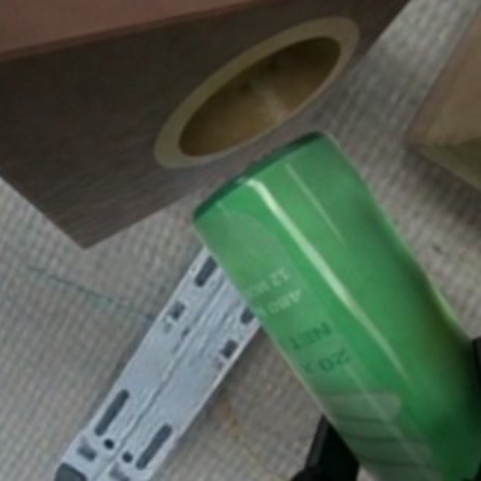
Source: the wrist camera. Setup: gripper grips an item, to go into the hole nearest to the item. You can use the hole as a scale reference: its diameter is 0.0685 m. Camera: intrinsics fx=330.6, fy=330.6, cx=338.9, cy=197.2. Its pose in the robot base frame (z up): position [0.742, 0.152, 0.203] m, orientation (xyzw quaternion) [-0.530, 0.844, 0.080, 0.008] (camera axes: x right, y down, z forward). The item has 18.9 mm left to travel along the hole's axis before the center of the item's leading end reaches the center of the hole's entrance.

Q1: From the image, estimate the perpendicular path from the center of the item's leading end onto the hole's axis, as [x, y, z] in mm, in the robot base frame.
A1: [3.1, -20.5, 11.6]
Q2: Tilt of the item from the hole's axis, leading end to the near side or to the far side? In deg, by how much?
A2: 0°
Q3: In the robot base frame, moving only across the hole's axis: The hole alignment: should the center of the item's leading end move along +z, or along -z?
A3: +z
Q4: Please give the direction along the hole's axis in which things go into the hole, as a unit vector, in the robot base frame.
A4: [0.99, 0.15, 0.00]
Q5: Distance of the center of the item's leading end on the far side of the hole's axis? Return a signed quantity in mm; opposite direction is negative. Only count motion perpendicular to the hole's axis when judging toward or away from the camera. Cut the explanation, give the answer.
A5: 16.3
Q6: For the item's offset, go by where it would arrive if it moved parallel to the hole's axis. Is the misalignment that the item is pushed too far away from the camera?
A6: Yes
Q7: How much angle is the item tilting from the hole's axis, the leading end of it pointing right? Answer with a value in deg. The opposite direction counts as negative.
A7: 0
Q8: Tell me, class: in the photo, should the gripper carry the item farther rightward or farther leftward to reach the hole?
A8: It should carry it farther rightward.
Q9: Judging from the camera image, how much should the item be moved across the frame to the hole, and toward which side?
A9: 17.3 mm toward the right
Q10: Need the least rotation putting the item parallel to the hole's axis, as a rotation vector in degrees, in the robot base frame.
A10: [0, 0, 0]
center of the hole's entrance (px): [264, 103]
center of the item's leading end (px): [261, 175]
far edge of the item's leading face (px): [269, 180]
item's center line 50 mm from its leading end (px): [328, 272]
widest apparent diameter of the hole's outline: 192 px
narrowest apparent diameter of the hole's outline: 63 px
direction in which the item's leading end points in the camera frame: [-0.57, -0.82, -0.05]
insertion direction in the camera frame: [-0.57, -0.82, -0.05]
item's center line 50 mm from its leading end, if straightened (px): [329, 272]
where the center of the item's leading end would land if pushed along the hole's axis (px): [234, 137]
